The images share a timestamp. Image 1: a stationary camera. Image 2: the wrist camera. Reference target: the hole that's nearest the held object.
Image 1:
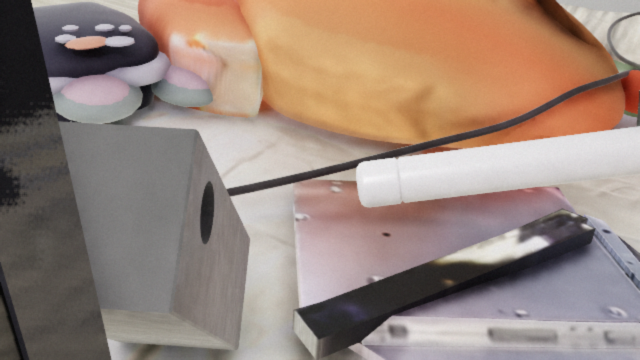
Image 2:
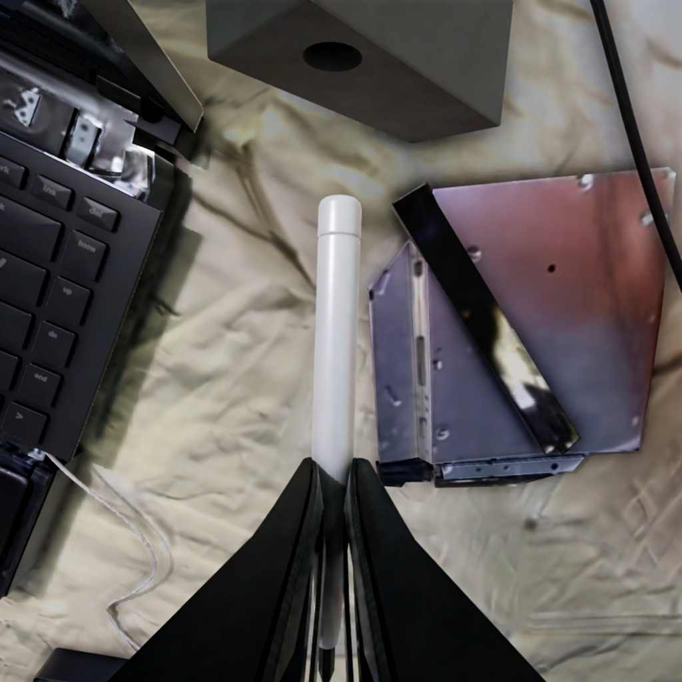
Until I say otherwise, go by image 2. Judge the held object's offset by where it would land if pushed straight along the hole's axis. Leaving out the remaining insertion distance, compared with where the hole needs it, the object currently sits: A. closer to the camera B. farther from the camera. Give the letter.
A

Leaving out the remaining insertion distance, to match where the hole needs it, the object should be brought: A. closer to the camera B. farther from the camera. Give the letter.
B

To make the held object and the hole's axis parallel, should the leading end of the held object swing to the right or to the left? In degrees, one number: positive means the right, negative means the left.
0

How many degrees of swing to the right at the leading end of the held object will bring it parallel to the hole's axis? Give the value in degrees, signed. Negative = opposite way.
0

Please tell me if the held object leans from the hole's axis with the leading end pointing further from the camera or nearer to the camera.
further
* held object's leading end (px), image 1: x=358, y=185
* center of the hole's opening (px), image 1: x=207, y=212
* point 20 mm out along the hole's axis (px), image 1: x=293, y=218
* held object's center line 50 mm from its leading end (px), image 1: x=585, y=157
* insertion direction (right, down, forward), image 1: [-1.00, -0.06, 0.03]
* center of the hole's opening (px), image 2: x=332, y=57
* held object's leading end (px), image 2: x=340, y=200
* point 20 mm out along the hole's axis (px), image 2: x=330, y=145
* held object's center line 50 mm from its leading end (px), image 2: x=334, y=403
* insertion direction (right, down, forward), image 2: [0.03, -0.98, -0.21]
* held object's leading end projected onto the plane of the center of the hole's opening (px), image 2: x=344, y=41
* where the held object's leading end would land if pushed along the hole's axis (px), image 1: x=208, y=176
